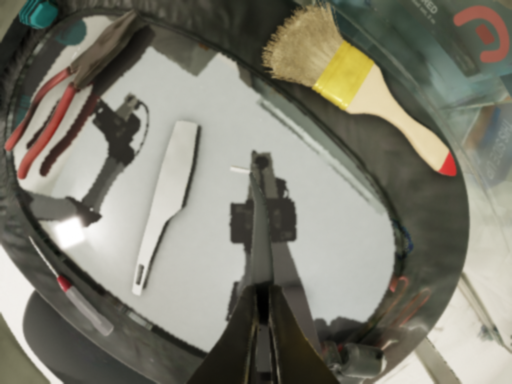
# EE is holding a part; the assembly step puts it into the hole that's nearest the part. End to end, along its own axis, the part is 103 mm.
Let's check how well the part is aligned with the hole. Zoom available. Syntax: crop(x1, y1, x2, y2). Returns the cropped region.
crop(200, 284, 300, 384)
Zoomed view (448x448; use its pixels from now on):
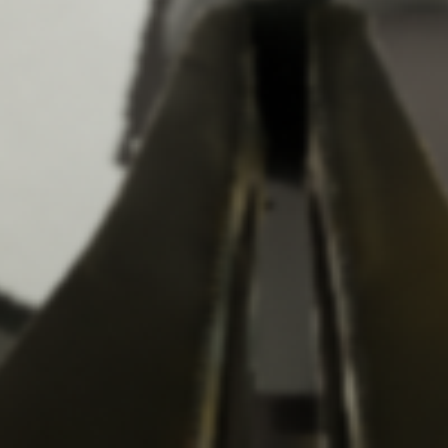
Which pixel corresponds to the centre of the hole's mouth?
[322, 414]
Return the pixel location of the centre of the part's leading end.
[287, 386]
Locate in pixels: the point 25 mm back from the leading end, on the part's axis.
[283, 242]
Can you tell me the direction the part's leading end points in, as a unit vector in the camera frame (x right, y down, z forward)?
[0.03, 0.99, 0.16]
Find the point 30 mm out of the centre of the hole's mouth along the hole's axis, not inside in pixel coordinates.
[328, 249]
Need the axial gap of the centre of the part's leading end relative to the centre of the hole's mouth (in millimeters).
6
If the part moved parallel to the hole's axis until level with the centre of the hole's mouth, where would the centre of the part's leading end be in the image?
[287, 417]
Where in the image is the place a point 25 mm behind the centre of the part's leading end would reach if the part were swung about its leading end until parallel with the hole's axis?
[288, 243]
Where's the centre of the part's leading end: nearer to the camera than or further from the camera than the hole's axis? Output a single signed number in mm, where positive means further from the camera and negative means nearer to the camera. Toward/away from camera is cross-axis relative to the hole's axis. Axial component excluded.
0
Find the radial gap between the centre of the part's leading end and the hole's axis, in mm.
4
